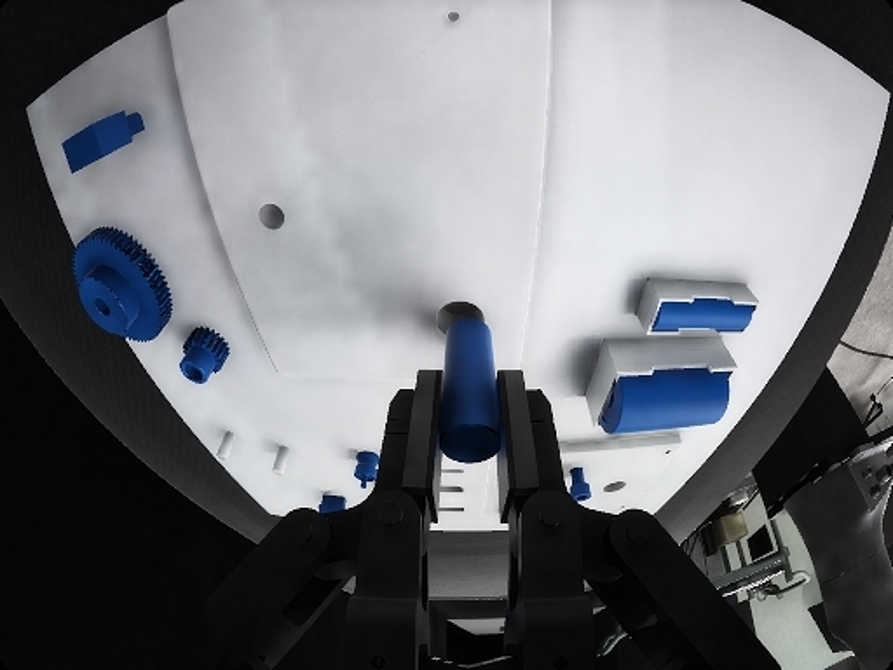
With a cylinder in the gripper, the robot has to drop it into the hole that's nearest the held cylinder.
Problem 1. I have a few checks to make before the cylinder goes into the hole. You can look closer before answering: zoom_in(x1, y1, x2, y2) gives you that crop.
zoom_in(350, 260, 590, 500)
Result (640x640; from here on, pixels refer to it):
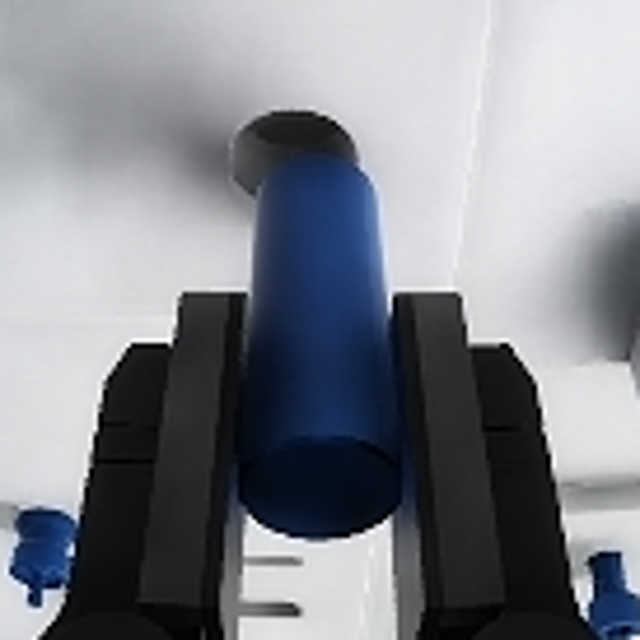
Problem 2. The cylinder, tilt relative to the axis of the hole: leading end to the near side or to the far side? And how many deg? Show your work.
If it were straight, the cylinder would be seen about 42° from end-on
It's seen about 34° from end-on
Its back end leans 42 - 34 = 8° to the near side, so its leading end points to the far side
Final answer: 8 degrees to the far side
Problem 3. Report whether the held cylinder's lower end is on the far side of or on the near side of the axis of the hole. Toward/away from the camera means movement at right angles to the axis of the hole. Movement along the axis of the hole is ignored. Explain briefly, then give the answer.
Leading end at (316, 203), hole at (293, 161)
Gap along the axis ≈ 3.1 mm
Pushed straight in, it lands at (316, 188)
Its miss has a component of 26.8 px to the far side
Scale that way ≈ 5.67 px/mm
Offset = 26.8 / 5.67 = 4.7 mm
Final answer: Far side
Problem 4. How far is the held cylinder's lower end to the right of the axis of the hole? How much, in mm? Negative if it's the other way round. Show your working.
Leading end at (316, 203), hole at (293, 161)
Gap along the axis ≈ 3.1 mm
Pushed straight in, it lands at (316, 188)
Its miss has a component of 22.7 px right
Scale that way ≈ 7.53 px/mm
Offset = 22.7 / 7.53 = 3.0 mm
Final answer: +3.0
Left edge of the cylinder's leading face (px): (255, 204)
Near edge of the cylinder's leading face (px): (316, 151)
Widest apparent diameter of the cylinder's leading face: 122 px
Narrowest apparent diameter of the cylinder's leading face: 100 px
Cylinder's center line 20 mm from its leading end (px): (318, 300)
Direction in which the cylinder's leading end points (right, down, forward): [0.04, -0.56, 0.83]
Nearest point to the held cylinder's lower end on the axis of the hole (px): (293, 176)
